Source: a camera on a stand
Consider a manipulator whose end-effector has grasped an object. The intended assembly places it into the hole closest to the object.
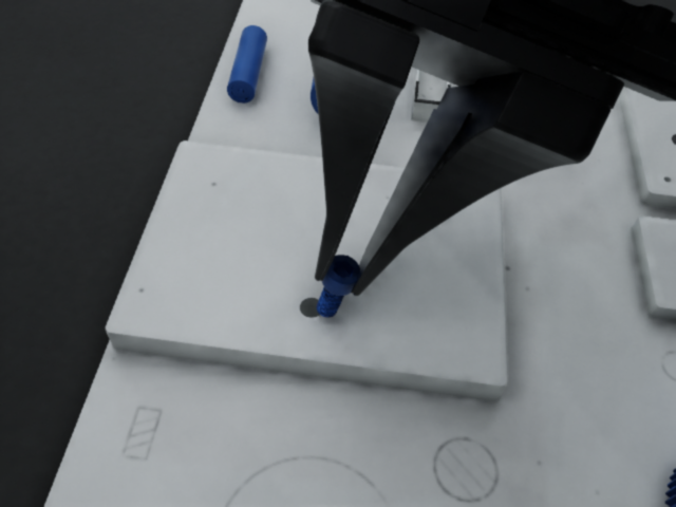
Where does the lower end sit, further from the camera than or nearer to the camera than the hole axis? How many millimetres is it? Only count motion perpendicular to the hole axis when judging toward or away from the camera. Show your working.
Lower end at (326, 309), hole at (311, 307)
Gap along the axis ≈ 2.6 mm
Pushed straight in, it lands at (326, 312)
Its miss has a component of 4.8 px nearer to the camera
Scale that way ≈ 2.18 px/mm
Offset = 4.8 / 2.18 = 2.2 mm
=> Nearer, 2.2 mm
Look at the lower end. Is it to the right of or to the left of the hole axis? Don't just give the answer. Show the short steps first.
Lower end at (326, 309), hole at (311, 307)
Gap along the axis ≈ 2.6 mm
Pushed straight in, it lands at (326, 312)
Its miss has a component of 15.0 px to the right
Scale that way ≈ 2.58 px/mm
Offset = 15.0 / 2.58 = 5.8 mm
=> Right
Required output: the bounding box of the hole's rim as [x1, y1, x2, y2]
[300, 297, 323, 317]
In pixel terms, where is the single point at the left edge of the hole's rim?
(299, 306)
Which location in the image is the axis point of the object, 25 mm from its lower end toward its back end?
(341, 274)
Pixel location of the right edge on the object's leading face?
(336, 310)
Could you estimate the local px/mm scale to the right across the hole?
2.6
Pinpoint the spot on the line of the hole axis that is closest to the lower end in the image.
(311, 303)
